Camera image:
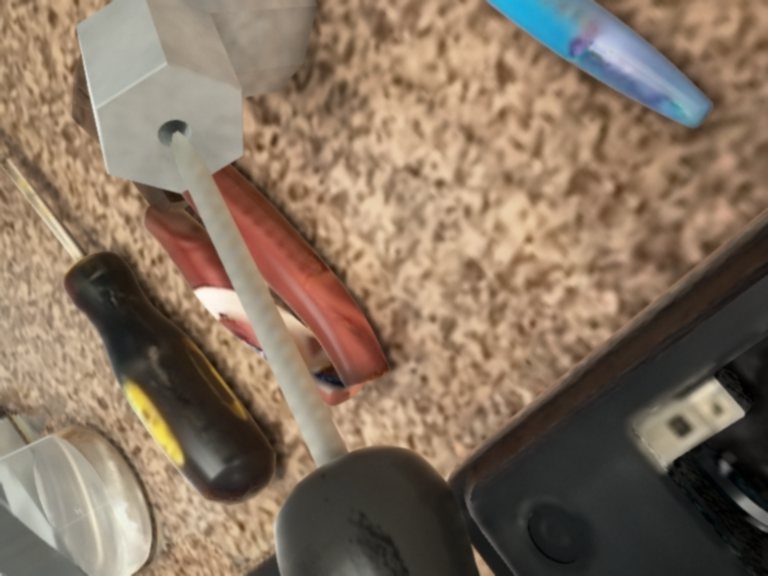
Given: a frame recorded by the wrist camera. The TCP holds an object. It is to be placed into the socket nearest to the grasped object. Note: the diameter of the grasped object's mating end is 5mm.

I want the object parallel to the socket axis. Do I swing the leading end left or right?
right
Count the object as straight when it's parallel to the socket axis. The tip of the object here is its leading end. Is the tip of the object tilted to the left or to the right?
The tip is tilted to the left.
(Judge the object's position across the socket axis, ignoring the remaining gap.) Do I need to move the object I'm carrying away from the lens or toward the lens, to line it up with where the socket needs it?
I need to move it away from the lens.
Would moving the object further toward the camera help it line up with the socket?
No
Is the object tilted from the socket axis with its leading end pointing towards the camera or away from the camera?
towards
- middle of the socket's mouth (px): (174, 133)
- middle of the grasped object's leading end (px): (176, 133)
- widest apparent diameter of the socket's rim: 34 px
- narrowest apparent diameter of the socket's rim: 27 px
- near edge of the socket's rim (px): (170, 120)
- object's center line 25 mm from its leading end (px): (219, 222)
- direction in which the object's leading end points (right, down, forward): [-0.44, -0.73, 0.53]
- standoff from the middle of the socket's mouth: 4.8 mm
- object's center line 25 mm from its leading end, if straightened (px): (204, 220)
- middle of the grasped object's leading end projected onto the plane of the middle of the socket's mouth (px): (171, 118)
